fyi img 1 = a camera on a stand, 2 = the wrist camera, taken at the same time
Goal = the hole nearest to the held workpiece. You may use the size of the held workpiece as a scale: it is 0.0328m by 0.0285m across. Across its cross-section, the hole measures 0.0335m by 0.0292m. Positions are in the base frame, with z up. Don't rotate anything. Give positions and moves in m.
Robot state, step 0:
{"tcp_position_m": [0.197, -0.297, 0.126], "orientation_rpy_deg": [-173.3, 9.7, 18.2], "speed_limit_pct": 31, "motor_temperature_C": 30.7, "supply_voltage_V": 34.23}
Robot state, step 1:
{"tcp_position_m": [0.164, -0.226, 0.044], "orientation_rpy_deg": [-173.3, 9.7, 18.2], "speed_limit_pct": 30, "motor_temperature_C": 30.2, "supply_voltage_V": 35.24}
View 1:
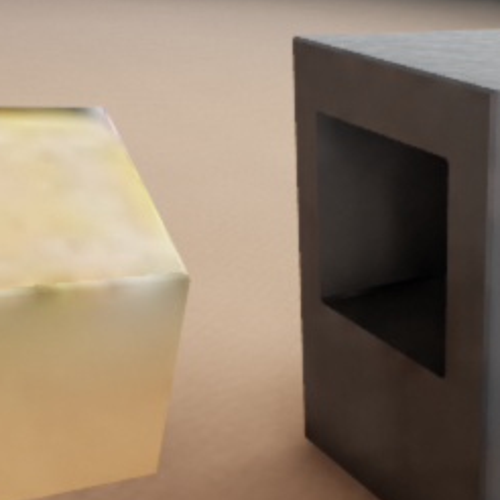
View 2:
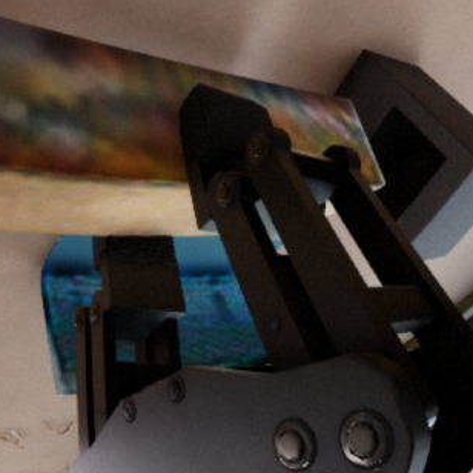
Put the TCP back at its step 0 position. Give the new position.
[0.197, -0.297, 0.126]
